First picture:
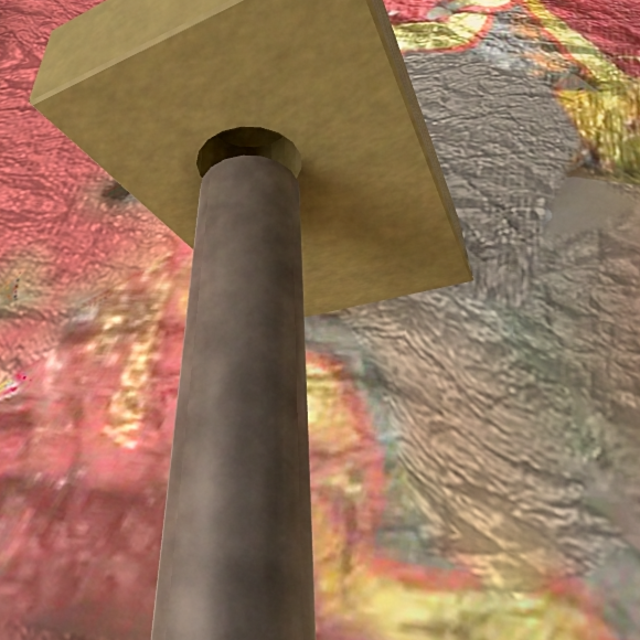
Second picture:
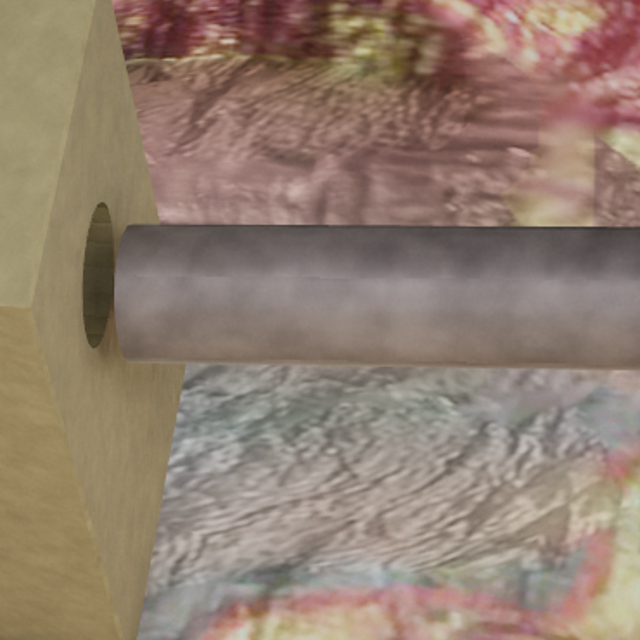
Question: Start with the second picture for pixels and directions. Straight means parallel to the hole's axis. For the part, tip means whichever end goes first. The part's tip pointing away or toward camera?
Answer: away
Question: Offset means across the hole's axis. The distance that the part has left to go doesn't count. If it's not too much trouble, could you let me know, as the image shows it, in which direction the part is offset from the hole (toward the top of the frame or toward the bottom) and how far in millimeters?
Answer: Toward the bottom of the frame, 2.6 mm
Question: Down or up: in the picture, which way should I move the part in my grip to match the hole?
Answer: up
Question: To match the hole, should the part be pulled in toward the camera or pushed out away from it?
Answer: Pulled in
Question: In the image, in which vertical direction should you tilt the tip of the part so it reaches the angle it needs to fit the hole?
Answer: Up
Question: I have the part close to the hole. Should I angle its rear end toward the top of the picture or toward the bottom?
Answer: Bottom
